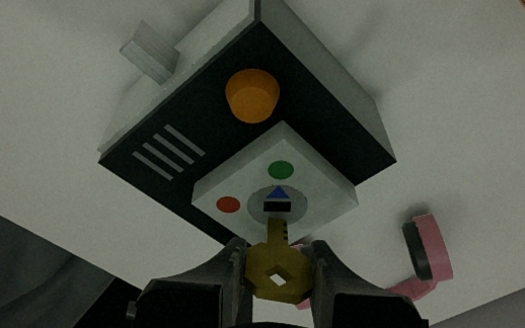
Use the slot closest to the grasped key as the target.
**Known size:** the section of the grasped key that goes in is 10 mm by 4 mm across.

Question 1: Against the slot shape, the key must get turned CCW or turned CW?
CCW
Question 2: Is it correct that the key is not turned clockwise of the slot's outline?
No
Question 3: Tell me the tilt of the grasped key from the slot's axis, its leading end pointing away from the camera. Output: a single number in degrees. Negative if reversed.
16
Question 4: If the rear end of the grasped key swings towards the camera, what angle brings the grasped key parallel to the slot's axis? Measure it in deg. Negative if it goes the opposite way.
-16
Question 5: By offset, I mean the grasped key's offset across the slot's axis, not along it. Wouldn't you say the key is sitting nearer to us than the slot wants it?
No
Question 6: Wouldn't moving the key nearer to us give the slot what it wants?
Yes
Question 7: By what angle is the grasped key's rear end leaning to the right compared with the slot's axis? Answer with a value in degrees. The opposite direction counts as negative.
0
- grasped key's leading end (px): (276, 219)
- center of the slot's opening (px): (277, 206)
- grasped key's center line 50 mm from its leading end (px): (278, 290)
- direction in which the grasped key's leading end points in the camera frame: [0.02, -0.38, 0.92]
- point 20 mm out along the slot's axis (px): (278, 239)
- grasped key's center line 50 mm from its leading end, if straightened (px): (279, 312)
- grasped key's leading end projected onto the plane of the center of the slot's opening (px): (276, 217)
